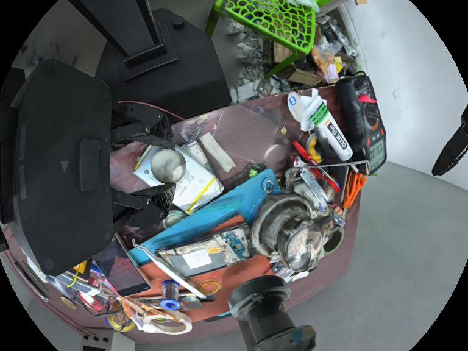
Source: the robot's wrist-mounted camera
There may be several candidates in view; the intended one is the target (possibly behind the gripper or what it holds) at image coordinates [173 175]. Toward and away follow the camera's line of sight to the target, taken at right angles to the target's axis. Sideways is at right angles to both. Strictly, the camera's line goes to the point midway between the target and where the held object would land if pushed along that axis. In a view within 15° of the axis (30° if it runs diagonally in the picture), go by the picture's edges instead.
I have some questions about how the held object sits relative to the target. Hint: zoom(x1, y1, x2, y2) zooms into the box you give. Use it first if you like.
zoom(60, 70, 250, 260)
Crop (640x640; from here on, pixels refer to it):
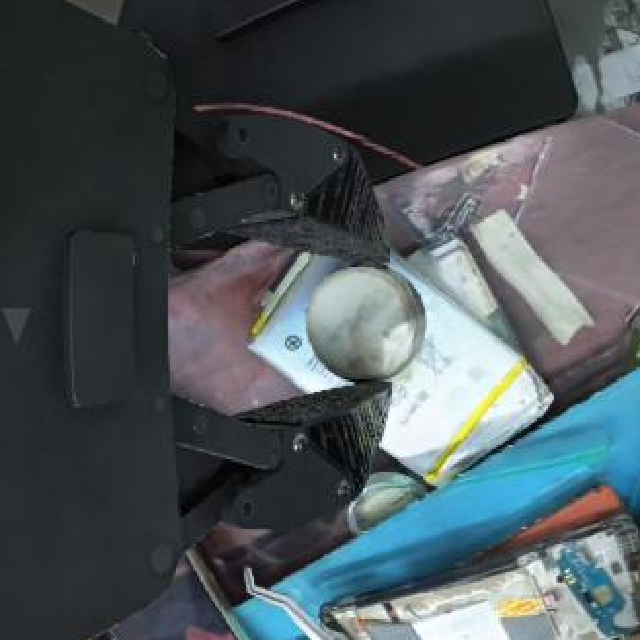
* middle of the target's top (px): [383, 353]
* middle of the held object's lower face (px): [368, 322]
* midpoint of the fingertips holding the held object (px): [381, 322]
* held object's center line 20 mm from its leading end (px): [361, 322]
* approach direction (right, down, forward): [-0.23, -0.28, 0.93]
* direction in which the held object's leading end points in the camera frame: [-0.25, -0.05, 0.97]

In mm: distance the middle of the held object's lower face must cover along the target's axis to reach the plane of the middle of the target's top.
Unclear at this size: about 0 to 18 mm. A closer look would settle it.
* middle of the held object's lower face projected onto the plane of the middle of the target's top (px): [373, 314]
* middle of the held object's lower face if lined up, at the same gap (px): [379, 364]

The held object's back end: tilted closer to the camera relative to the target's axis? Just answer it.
yes

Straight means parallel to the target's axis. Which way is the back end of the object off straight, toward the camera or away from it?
Toward the camera, by 12°.

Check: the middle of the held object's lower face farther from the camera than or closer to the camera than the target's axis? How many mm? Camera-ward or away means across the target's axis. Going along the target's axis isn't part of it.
closer, 12.6 mm
